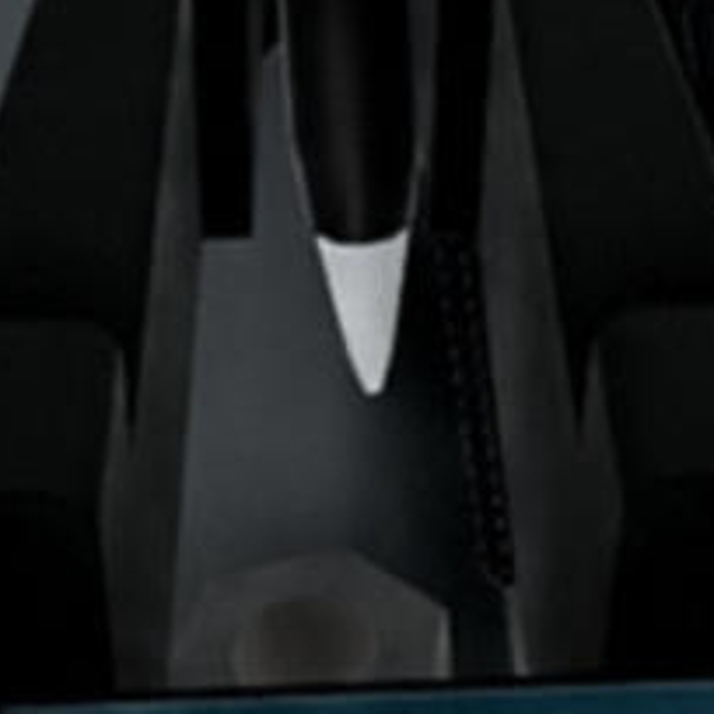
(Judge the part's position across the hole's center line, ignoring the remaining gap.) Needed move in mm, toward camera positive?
7.0 mm

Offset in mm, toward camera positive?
-7.0 mm

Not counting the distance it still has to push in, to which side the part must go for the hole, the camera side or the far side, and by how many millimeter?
To the camera side, 7.0 mm.

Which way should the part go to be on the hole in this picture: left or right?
left
